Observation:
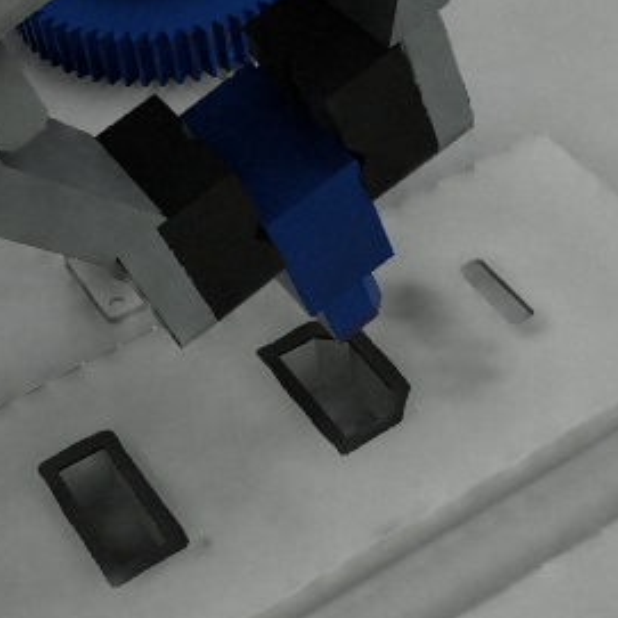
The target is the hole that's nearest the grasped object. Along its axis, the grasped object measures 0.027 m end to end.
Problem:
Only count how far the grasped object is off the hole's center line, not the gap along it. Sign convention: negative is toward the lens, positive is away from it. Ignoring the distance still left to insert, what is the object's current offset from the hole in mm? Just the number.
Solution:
-3.9
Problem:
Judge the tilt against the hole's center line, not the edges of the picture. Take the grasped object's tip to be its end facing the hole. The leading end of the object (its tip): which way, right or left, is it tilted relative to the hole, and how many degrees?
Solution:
Right, 13°
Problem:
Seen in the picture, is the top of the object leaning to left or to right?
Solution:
left
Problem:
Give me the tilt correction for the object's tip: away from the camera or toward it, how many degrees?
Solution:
Toward the camera, 6°
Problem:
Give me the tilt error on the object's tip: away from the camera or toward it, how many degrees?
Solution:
Away from the camera, 6°
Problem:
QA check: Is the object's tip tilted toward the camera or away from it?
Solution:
The tip is tilted 6° away from the camera.
